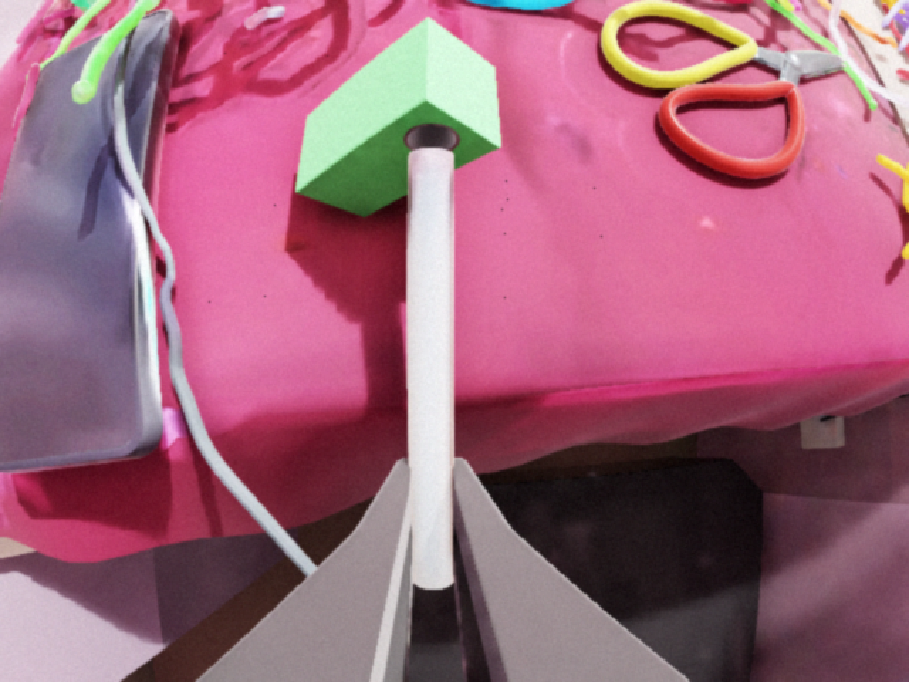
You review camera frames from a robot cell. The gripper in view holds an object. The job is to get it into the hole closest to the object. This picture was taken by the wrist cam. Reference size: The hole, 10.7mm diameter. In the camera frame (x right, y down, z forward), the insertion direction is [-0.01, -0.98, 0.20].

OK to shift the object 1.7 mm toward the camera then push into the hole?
Not yet. Swing the object's rear end 14° toward the camera, pivoting on its leading end. Then make that move, and push it straight in.
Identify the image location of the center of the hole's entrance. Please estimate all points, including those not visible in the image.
[431, 140]
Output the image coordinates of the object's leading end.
[431, 155]
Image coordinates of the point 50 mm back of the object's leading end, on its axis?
[430, 384]
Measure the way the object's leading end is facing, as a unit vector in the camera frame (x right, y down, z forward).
[0.00, -1.00, -0.04]
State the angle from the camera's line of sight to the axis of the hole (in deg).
54°
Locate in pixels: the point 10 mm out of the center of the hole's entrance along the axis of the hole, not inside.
[431, 177]
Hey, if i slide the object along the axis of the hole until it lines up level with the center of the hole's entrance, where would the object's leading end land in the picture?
[431, 144]
